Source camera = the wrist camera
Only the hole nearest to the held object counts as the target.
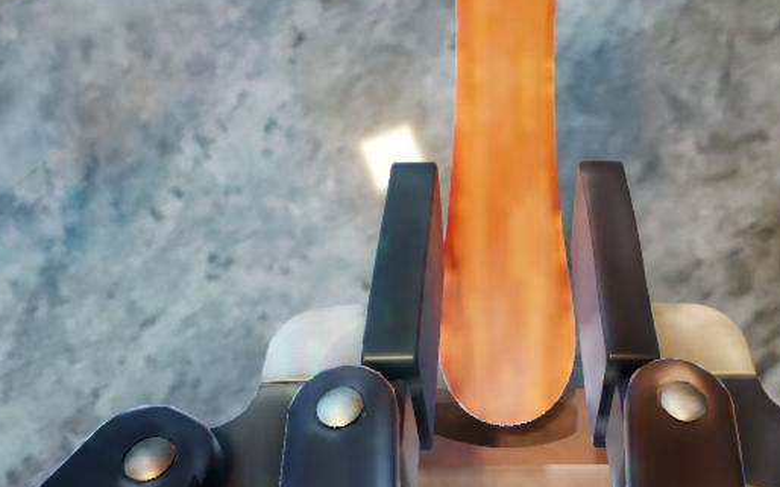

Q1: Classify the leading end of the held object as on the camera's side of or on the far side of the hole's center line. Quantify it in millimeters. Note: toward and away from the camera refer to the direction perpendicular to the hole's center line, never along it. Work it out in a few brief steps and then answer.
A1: Leading end at (504,412), hole at (503,424)
Gap along the axis ≈ 4.4 mm
Pushed straight in, it lands at (504,430)
Its miss has a component of 6.6 px towards the camera
Scale that way ≈ 3.41 px/mm
Offset = 6.6 / 3.41 = 1.9 mm
=> camera's side, 1.9 mm

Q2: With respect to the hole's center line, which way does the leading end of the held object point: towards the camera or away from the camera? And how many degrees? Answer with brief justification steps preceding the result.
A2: If it were straight, the held object would be seen about 51° from end-on
It's seen about 42° from end-on
Its back end leans 51 - 42 = 9° towards the camera, so its leading end points away from the camera
=> away, 9°

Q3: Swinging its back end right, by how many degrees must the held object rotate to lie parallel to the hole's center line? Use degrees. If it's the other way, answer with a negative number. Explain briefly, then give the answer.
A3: Leading end at (504,412)
50 mm back along its center line: (511,187)
If it were straight, that would be at (510,164)
The difference has a component of 1.3 px right
At about 6.41 px/mm, that's 1.3 / 6.41 = 0.2 mm
Its back end leans asin(0.2 / 50) = 0° that way
=> 0

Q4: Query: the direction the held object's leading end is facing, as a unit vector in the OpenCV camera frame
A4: [-0.04, 0.81, 0.59]

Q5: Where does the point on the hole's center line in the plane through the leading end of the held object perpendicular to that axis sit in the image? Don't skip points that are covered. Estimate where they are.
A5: (503,406)
